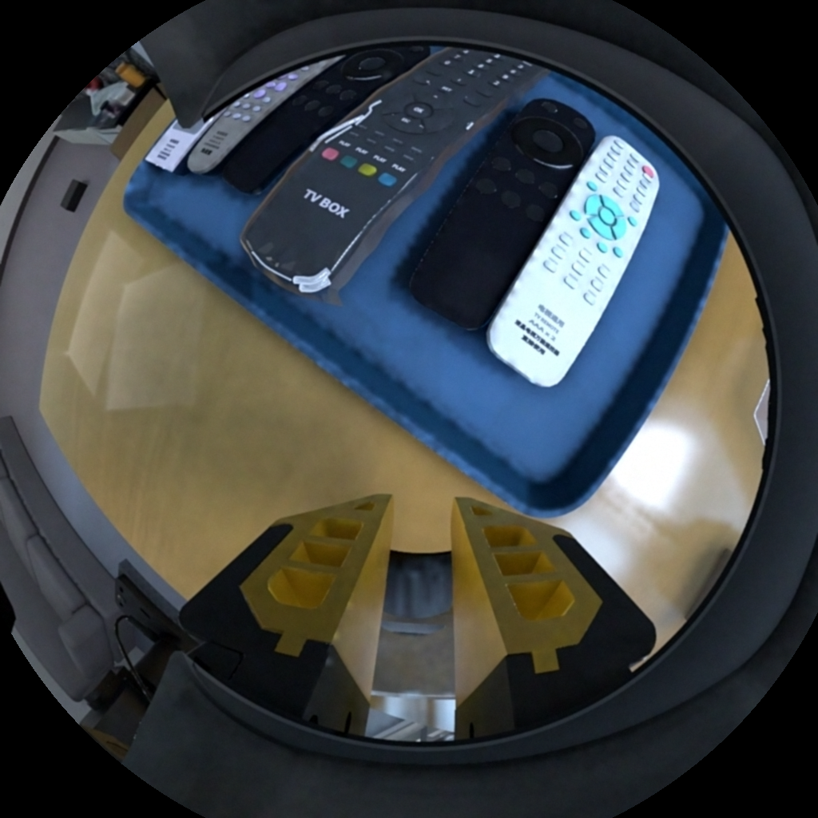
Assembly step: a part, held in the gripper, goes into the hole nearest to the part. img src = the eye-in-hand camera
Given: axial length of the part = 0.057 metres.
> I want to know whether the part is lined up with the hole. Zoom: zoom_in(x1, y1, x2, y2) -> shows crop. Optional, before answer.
zoom_in(340, 510, 480, 650)
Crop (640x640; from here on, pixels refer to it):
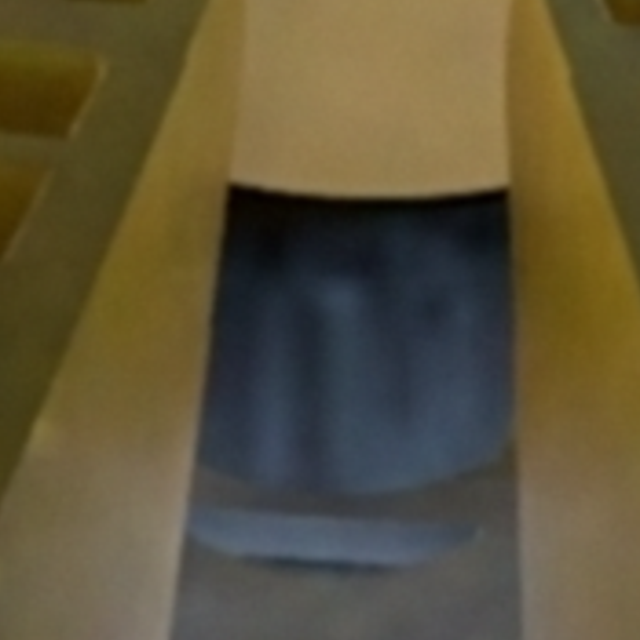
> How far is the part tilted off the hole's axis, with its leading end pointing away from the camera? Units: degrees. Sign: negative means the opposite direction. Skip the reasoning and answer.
-1
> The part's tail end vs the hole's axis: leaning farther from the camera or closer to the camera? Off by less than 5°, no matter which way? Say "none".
none
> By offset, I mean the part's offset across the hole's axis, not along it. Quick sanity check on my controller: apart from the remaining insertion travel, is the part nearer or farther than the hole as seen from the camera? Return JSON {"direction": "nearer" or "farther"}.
{"direction": "farther"}
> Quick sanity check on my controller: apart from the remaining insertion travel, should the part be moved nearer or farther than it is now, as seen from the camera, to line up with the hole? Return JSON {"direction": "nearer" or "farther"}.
{"direction": "nearer"}
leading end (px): (317, 467)
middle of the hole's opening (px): (316, 544)
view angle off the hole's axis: 16°
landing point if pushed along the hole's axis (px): (314, 528)
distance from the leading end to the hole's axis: 2.1 mm
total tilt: 1°
